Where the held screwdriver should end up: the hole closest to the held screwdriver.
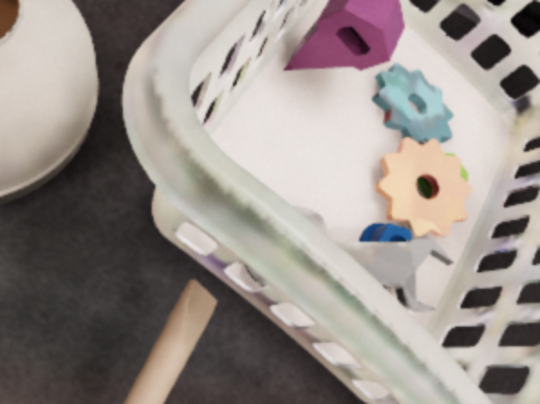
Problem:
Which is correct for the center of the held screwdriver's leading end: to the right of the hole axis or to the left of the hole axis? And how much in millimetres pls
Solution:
left, 4.0 mm

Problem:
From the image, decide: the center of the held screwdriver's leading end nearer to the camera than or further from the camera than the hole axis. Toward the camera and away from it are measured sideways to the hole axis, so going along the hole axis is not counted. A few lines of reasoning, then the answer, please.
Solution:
Leading end at [204, 289], hole at [353, 41]
Gap along the axis ≈ 148.6 mm
Pushed straight in, it lands at [342, 41]
Its miss has a component of 5.4 px further from the camera
Scale that way ≈ 1.46 px/mm
Offset = 5.4 / 1.46 = 3.7 mm
=> further

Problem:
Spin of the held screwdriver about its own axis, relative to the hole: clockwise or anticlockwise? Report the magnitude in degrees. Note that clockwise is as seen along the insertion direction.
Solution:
clockwise, 5°

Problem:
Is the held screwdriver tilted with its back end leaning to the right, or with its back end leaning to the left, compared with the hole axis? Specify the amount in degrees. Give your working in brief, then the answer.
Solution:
Leading end at [204, 289]
30 mm back along its center line: [168, 358]
If it were straight, that would be at [164, 358]
The difference has a component of 3.2 px to the right
At about 2.87 px/mm, that's 3.2 / 2.87 = 1.1 mm
Its back end leans asin(1.1 / 30) = 2° that way, so its leading end points to the left
=> right, 2°

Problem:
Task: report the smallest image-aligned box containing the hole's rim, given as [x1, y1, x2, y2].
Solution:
[336, 26, 369, 55]

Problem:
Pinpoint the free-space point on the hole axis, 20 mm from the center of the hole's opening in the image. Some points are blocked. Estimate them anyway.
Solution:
[340, 65]
